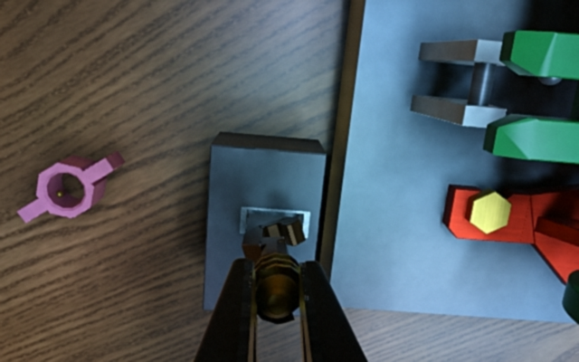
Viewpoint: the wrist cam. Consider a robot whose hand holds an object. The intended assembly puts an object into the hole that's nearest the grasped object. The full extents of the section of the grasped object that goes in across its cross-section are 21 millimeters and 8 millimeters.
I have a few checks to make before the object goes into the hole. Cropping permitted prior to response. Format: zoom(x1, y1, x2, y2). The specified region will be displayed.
zoom(140, 112, 390, 362)
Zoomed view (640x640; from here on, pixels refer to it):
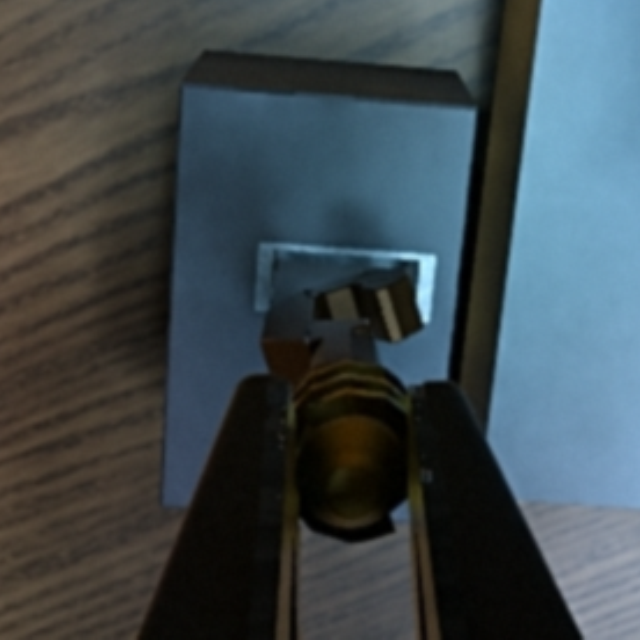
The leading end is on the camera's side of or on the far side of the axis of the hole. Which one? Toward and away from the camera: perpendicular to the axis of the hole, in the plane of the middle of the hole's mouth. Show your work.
Leading end at (344, 305), hole at (344, 283)
Gap along the axis ≈ 1.4 mm
Pushed straight in, it lands at (344, 301)
Its miss has a component of 18.7 px away from the camera
Scale that way ≈ 6.3 px/mm
Offset = 18.7 / 6.3 = 3.0 mm
So: Far side
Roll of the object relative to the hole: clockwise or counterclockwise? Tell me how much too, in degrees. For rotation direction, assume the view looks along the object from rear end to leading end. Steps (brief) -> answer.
Across its leading end, its midline runs from (299, 318) to (389, 291)
Matched to the hole, that would run from (297, 301) to (391, 308)
So it's rolled about 22° counterclockwise
So: 22° counterclockwise
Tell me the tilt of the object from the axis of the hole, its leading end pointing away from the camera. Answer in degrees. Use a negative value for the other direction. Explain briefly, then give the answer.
Leading end at (344, 305)
50 mm back along its center line: (347, 405)
If it were straight, that would be at (346, 467)
The difference has a component of 59.2 px towards the camera
At about 8.46 px/mm, that's 59.2 / 8.46 = 7.0 mm
Its rear end leans asin(7.0 / 50) = 8° that way, so its leading end points away from the camera
So: +8
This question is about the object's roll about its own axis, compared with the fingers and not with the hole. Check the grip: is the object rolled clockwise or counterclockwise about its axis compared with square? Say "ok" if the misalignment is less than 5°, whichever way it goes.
Counterclockwise
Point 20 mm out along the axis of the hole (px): (345, 333)
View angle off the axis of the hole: 19°
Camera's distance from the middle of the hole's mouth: 18.0 cm
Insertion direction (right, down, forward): [-0.03, -0.25, 0.97]
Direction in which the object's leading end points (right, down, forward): [-0.04, -0.11, 0.99]
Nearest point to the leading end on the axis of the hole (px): (345, 286)
